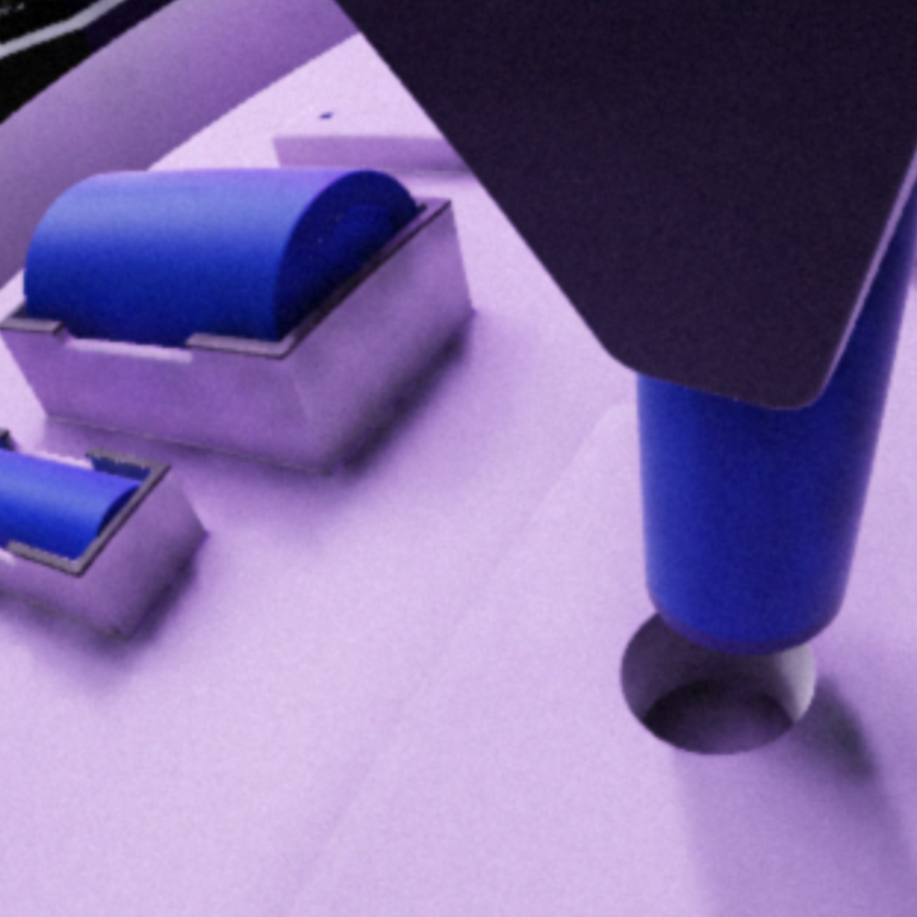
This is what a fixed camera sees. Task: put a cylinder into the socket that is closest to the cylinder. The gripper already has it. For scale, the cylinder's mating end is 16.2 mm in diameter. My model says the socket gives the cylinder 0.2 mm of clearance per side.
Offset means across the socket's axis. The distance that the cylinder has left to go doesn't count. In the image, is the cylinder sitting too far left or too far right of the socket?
Right

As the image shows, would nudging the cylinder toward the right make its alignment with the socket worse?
Yes

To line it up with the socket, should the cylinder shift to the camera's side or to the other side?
the camera's side
